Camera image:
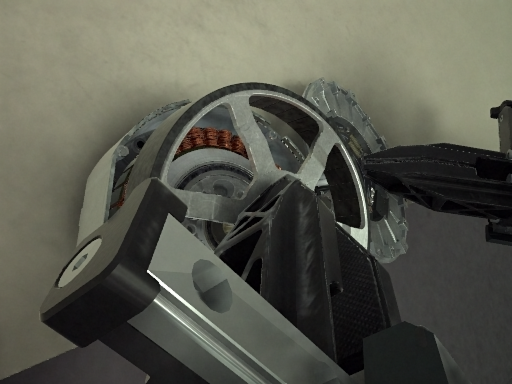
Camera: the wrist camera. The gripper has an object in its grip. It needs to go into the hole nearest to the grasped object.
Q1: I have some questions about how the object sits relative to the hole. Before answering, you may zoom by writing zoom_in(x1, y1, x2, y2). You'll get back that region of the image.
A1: zoom_in(170, 190, 270, 290)
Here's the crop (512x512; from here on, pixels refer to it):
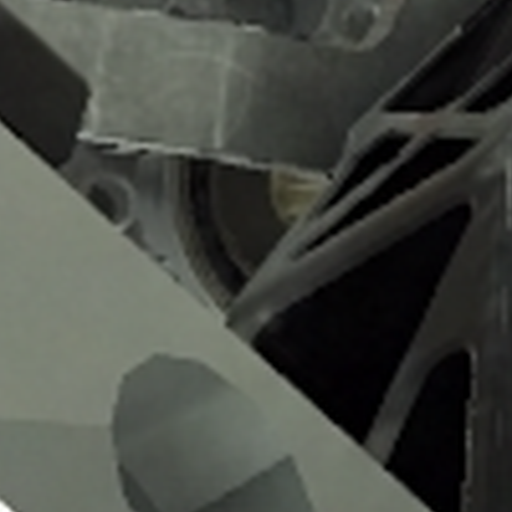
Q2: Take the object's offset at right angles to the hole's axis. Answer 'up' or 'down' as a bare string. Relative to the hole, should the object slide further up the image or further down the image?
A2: down
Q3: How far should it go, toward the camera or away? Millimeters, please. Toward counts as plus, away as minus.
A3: -2.4 mm
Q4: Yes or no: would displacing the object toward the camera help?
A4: No
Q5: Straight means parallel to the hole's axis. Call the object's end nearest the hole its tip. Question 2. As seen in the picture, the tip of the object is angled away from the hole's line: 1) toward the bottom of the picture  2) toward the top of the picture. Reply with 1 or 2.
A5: 2
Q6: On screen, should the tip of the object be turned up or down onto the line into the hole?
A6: down
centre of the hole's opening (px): (314, 195)
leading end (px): (307, 186)
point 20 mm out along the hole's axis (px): (491, 131)
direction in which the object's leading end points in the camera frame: [-0.60, 0.11, 0.79]
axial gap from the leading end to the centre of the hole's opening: 2.8 mm
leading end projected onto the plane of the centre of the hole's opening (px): (284, 194)
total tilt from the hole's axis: 8.7°
